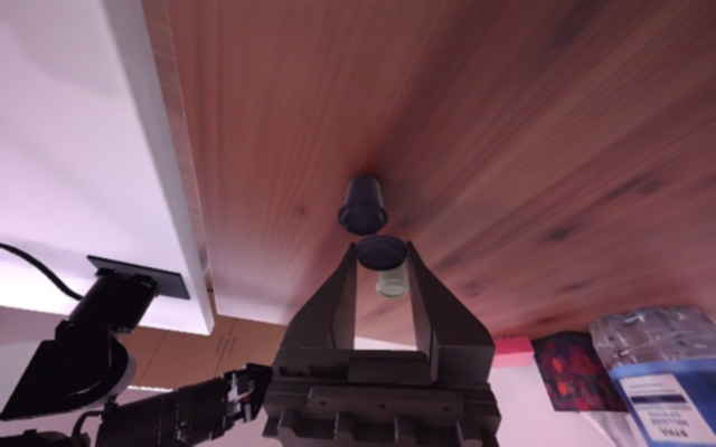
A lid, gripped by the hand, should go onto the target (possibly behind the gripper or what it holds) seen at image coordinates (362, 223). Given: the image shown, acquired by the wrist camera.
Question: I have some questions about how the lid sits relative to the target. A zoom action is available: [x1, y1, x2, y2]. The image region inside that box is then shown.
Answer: [310, 160, 440, 290]
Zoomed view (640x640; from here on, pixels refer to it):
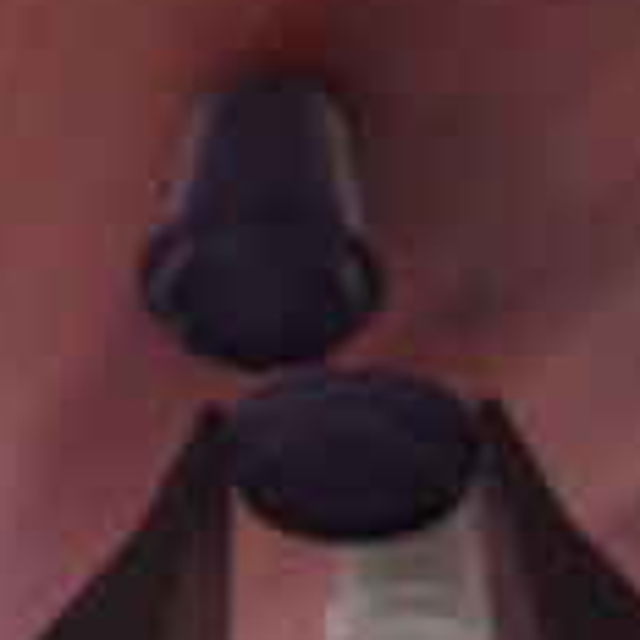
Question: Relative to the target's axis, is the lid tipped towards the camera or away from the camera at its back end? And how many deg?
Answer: 1 degree towards
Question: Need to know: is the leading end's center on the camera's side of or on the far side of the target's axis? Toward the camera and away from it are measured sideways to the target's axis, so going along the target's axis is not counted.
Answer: Far side
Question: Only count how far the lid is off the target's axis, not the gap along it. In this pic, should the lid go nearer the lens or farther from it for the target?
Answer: Nearer
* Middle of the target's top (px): (257, 311)
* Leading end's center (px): (350, 446)
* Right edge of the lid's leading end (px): (482, 448)
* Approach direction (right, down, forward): [0.05, -0.77, 0.64]
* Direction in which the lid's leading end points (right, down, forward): [0.05, -0.76, 0.65]
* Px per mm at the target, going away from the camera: 4.5
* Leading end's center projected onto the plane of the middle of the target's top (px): (349, 356)
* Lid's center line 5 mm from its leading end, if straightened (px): (351, 476)
